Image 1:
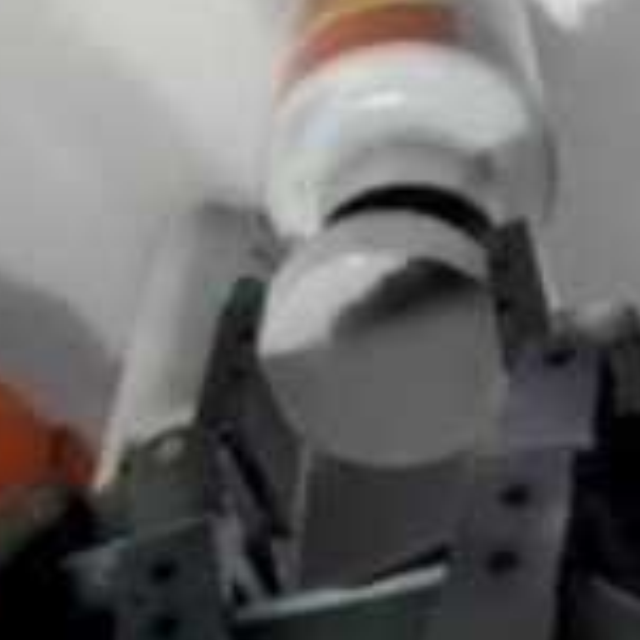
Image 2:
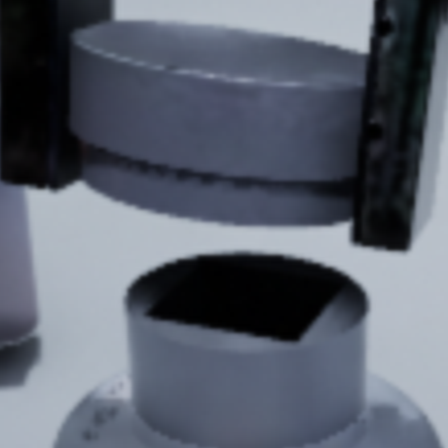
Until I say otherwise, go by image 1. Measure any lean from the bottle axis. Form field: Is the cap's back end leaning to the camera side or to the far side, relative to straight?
The back end leans 9° to the camera side.
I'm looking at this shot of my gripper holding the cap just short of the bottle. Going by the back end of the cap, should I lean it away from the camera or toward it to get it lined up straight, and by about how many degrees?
Away from the camera, 9°
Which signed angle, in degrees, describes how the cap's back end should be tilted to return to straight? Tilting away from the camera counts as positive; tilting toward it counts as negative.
+9°
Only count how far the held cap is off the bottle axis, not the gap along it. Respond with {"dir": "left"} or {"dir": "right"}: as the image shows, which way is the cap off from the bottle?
{"dir": "left"}
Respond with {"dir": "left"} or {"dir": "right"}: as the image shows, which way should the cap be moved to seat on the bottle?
{"dir": "right"}
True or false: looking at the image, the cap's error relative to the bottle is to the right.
False
